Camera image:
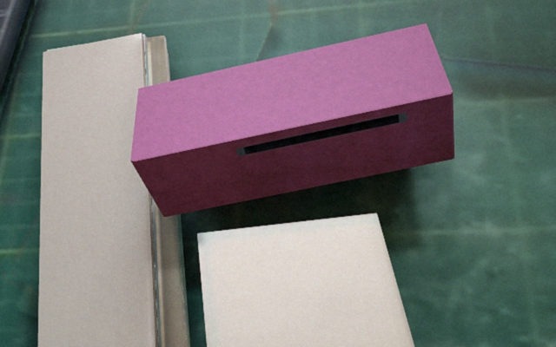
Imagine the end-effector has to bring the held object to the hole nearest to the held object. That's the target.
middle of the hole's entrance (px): (320, 134)
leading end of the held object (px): (287, 223)
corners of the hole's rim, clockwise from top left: (243, 146), (398, 114), (399, 122), (246, 154)
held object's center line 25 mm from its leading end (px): (305, 319)
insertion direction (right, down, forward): [-0.07, -0.74, 0.67]
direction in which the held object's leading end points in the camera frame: [-0.14, -0.77, 0.62]
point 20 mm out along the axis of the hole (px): (329, 189)
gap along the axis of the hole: 32.1 mm
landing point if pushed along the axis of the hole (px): (277, 129)
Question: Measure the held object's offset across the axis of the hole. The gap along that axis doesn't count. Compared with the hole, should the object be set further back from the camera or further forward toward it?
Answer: Further back
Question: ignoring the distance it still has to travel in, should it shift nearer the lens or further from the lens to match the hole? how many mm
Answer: further from the lens, 4.2 mm
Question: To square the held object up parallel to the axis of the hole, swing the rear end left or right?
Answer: left
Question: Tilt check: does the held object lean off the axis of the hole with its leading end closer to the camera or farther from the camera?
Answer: closer
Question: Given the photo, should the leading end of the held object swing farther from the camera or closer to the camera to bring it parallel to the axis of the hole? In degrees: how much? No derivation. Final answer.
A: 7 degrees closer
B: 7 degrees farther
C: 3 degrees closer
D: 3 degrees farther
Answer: D
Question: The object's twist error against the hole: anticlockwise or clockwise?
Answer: The twist error is clockwise.
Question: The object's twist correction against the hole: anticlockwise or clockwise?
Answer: The twist correction is anticlockwise.
